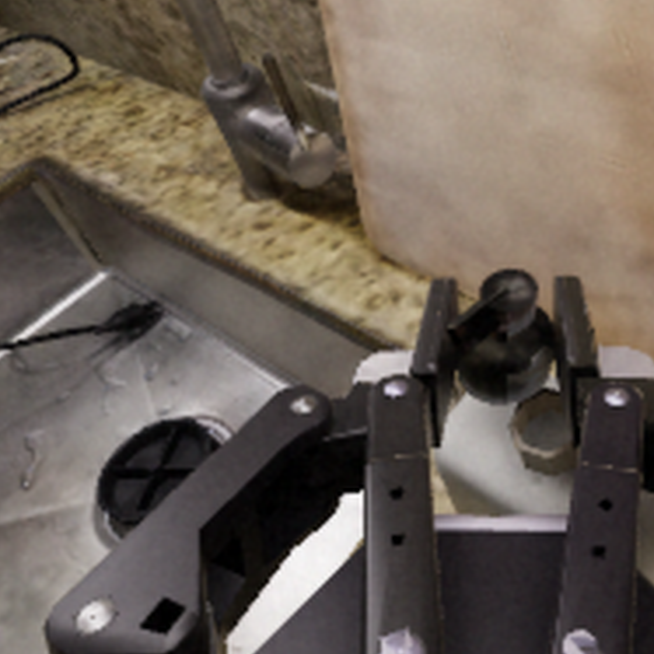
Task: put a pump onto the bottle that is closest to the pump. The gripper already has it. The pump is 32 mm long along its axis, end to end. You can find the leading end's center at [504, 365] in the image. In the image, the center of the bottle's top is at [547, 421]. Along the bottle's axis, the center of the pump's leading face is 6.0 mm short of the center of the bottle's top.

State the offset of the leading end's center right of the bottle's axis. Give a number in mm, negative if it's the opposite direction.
-7.2
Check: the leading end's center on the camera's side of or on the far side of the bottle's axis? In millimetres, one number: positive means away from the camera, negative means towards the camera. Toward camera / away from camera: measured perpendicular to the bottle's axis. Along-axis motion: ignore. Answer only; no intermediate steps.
15.2
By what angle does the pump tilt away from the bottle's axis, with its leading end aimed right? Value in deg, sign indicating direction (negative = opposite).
-11
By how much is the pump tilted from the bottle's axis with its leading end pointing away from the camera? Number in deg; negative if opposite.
3
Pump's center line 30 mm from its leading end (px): [508, 289]
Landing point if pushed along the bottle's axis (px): [508, 379]
